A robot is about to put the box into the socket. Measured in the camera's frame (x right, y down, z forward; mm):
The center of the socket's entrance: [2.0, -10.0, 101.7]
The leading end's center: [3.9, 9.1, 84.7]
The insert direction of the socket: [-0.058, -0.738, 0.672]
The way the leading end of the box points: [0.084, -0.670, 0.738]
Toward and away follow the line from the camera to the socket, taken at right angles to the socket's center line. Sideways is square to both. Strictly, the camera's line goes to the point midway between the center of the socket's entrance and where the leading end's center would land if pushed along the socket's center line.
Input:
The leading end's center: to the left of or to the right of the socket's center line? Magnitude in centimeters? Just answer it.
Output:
0.0 cm
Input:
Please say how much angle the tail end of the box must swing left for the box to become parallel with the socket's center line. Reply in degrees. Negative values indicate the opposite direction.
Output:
-8
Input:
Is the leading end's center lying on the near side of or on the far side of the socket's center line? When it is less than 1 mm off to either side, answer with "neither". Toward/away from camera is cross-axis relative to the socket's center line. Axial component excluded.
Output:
neither
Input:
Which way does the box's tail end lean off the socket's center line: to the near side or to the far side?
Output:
near side
